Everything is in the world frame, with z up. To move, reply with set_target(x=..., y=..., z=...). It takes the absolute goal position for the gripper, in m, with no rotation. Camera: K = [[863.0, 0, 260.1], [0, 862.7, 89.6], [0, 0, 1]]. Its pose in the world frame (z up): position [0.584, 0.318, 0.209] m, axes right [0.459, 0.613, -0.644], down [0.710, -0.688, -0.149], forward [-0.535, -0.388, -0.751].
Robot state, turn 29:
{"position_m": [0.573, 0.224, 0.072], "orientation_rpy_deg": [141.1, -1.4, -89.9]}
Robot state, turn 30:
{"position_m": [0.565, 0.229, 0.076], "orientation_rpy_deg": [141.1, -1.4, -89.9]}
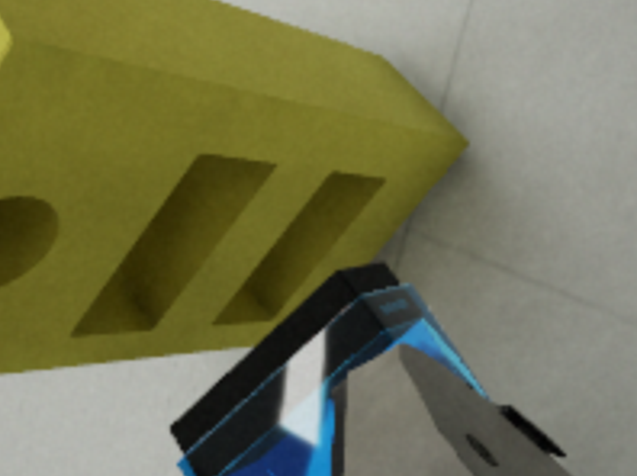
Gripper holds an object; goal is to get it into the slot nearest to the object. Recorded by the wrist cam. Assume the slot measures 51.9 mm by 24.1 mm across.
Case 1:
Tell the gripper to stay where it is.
set_target(x=0.565, y=0.229, z=0.076)
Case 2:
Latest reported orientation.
[141.1, -1.4, -89.9]
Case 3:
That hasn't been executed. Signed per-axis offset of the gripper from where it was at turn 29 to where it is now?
[-0.008, 0.005, 0.004]
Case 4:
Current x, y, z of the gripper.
[0.565, 0.229, 0.076]
